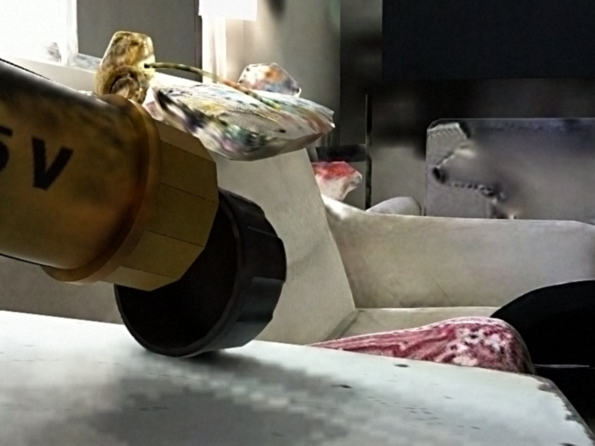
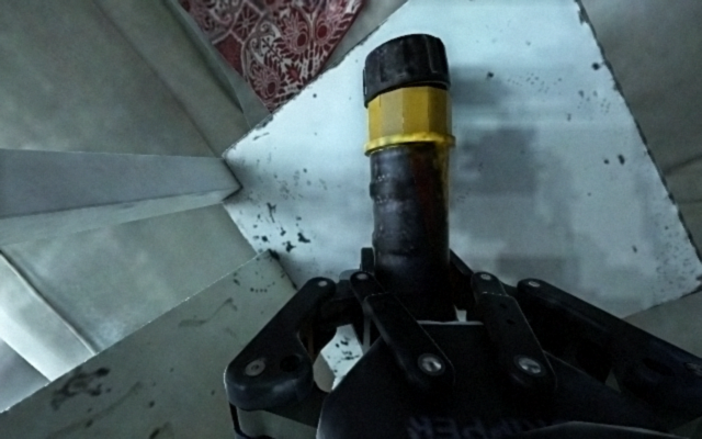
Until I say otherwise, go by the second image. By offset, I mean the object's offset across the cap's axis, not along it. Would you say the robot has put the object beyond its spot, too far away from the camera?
No

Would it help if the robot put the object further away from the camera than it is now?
Yes

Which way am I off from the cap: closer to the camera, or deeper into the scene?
Closer to the camera.

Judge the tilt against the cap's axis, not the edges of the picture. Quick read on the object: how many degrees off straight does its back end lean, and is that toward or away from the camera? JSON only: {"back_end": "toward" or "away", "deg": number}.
{"back_end": "toward", "deg": 5}

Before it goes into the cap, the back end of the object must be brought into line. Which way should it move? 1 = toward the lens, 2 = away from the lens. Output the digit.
2

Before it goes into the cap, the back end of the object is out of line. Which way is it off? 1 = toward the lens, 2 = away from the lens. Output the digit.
1

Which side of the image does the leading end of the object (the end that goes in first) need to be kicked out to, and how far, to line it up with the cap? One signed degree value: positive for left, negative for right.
5°

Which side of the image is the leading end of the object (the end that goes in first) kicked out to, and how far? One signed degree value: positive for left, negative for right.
-5°

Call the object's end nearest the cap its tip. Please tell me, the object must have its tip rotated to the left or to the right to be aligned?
To the left.
